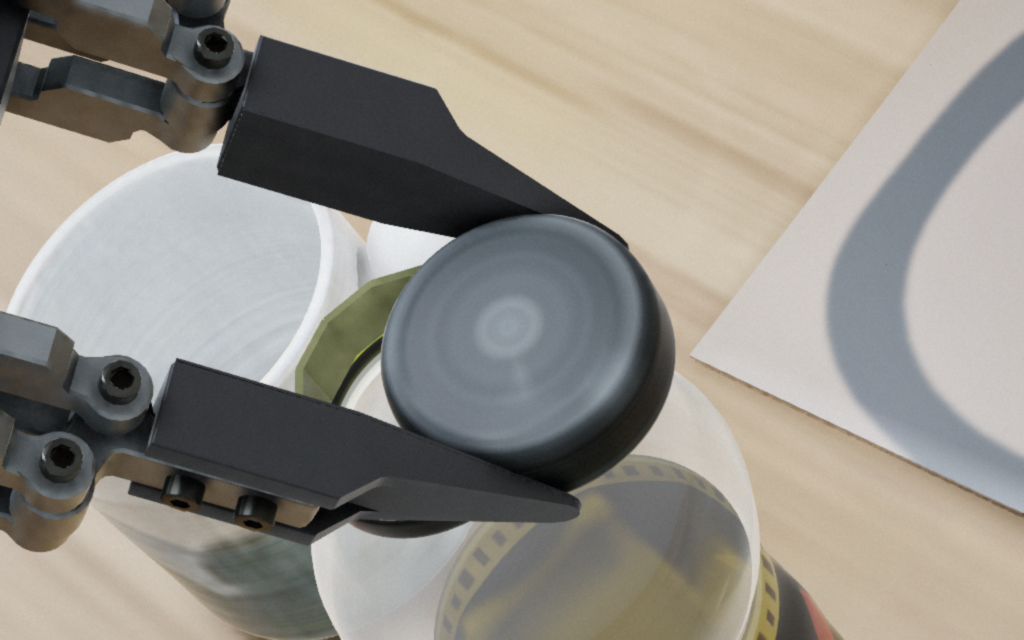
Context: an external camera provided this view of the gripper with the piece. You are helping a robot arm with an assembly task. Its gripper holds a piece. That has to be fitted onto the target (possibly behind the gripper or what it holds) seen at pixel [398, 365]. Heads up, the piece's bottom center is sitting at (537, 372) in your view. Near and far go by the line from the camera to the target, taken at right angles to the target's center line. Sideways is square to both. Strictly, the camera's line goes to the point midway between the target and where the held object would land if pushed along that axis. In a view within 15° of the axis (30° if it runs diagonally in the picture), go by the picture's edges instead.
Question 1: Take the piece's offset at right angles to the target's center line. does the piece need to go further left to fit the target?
yes
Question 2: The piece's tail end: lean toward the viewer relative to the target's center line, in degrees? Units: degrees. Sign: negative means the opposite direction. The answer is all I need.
6.8
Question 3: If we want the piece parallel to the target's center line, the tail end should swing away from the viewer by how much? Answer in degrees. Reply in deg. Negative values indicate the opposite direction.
6.8
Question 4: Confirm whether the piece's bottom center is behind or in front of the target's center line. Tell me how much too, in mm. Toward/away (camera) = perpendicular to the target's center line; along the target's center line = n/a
In front, 20.2 mm
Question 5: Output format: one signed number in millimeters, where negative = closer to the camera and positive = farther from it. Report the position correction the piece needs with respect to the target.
20.2
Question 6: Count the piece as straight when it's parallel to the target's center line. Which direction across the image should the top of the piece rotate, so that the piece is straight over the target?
Left
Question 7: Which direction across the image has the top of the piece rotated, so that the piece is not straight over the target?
Right
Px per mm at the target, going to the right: 6.8
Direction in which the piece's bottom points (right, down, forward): [0.31, 0.48, 0.82]
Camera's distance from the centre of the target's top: 39.3 cm
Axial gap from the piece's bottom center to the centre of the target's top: 2.8 mm
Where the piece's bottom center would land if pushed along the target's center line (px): (545, 382)
